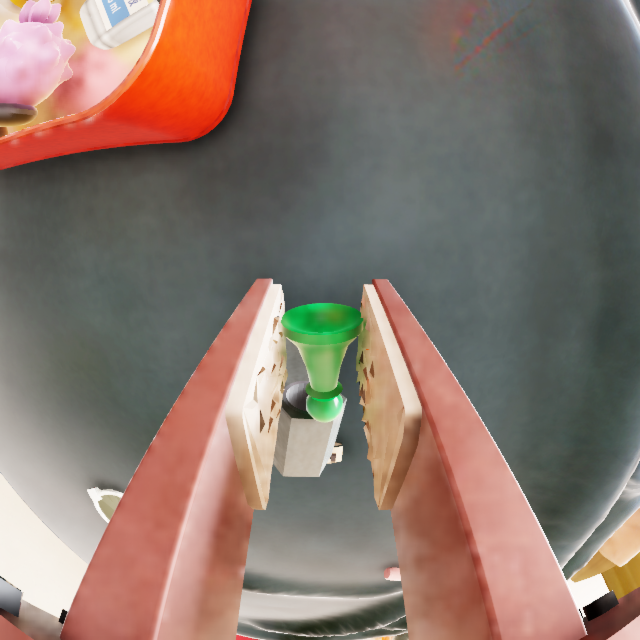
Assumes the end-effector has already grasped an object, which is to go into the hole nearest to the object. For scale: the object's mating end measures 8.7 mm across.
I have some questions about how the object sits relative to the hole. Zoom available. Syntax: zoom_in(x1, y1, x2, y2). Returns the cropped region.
zoom_in(240, 300, 480, 540)
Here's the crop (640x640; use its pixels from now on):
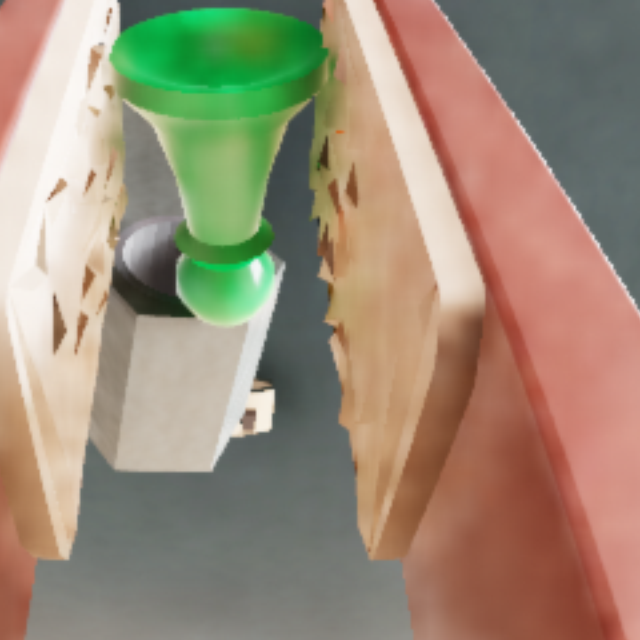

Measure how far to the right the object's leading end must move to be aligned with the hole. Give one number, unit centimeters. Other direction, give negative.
-0.5

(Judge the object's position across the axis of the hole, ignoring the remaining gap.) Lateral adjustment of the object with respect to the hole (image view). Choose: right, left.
Left

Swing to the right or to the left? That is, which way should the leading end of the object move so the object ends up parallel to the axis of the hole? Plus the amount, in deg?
11 degrees left

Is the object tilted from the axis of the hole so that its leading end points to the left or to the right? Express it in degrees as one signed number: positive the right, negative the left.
+11

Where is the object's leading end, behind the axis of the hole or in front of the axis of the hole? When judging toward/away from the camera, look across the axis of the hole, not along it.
In front

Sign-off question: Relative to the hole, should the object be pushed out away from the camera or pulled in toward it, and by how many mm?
Out away from the camera, 7 mm
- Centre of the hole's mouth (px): [184, 257]
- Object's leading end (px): [226, 312]
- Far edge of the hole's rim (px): [193, 223]
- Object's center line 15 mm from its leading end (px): [222, 173]
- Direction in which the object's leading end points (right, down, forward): [0.03, 0.92, 0.39]
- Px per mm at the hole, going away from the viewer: 6.2
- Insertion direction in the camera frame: [-0.16, 0.90, 0.40]

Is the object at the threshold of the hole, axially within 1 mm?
Yes
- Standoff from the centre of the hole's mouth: 0.0 cm
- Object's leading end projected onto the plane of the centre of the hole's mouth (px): [226, 313]
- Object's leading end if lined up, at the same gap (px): [184, 257]
